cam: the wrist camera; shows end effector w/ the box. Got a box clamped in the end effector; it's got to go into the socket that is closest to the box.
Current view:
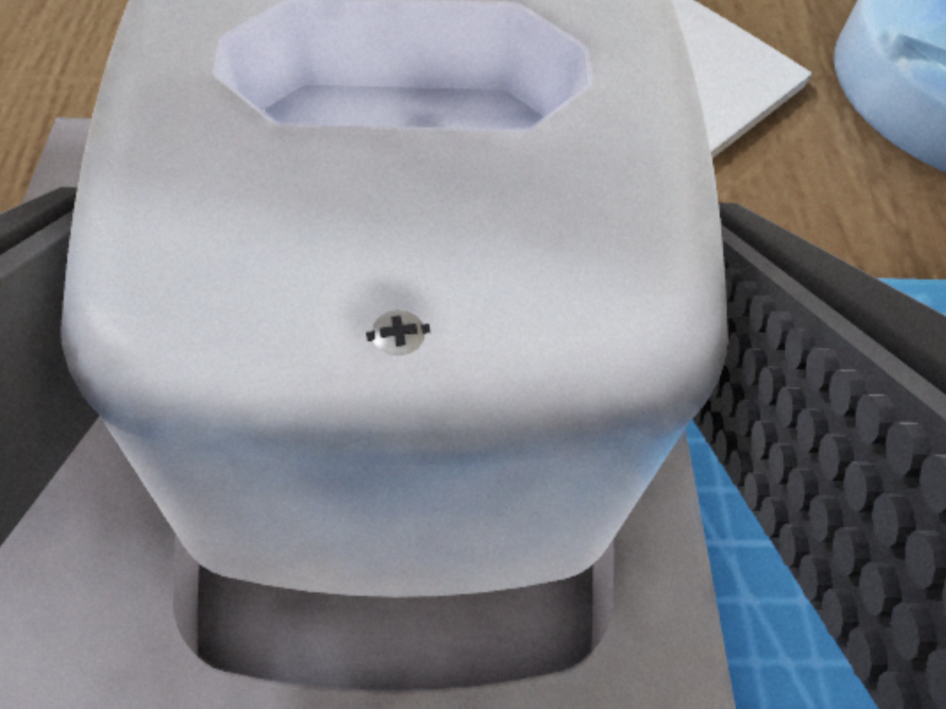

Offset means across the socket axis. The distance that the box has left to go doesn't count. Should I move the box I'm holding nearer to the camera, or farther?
I should move it nearer.
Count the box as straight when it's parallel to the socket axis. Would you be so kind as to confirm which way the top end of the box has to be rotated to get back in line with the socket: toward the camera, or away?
Away
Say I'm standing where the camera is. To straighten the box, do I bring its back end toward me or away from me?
Away
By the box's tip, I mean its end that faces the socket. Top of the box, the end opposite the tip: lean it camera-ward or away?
Away
